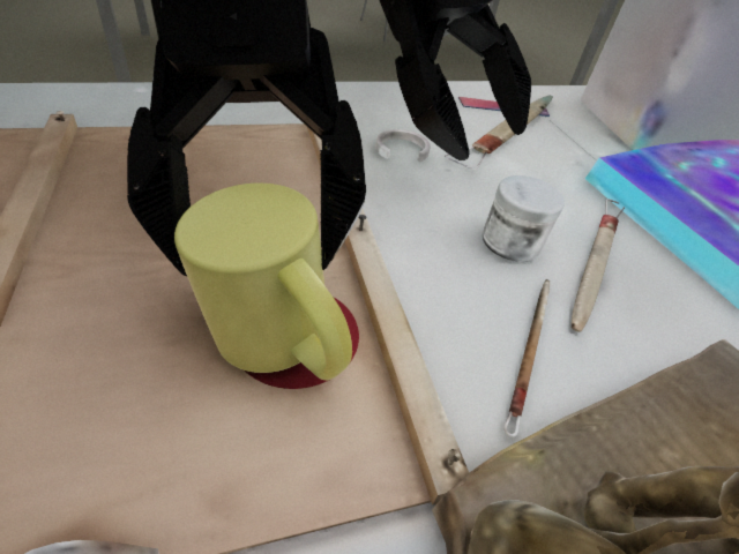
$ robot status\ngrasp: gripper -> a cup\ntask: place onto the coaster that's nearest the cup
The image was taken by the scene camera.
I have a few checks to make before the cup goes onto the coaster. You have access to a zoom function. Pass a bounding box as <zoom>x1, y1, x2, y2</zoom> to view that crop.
<zoom>100, 170, 380, 450</zoom>
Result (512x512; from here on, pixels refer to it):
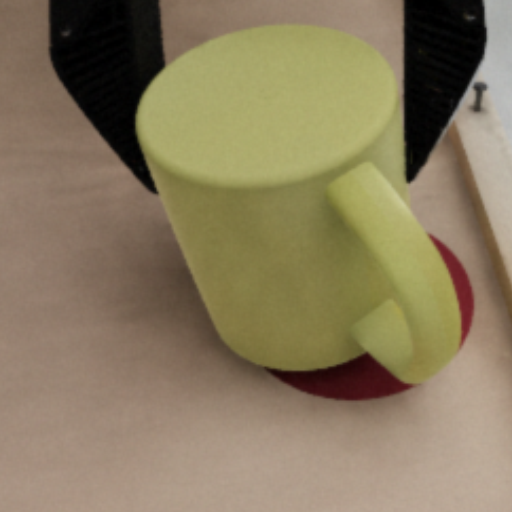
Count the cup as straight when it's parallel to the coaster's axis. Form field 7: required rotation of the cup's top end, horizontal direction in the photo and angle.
Right, 7°
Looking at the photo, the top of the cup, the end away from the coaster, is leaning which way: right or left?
left
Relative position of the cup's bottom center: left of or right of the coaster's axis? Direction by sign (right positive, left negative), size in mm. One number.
-16.8
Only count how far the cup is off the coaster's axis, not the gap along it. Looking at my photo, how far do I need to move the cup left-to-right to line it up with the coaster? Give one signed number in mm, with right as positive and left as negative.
+16.8 mm
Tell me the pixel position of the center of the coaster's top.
(358, 298)
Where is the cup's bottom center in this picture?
(314, 285)
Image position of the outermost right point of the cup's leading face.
(415, 272)
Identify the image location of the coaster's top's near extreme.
(364, 399)
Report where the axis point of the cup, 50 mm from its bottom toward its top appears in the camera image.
(291, 195)
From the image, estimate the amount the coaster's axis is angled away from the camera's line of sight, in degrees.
38°
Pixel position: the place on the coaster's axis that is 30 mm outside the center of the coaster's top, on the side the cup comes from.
(358, 247)
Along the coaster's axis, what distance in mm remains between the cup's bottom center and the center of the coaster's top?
7.4 mm
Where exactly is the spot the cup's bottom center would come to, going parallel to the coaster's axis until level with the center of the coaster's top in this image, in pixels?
(315, 297)
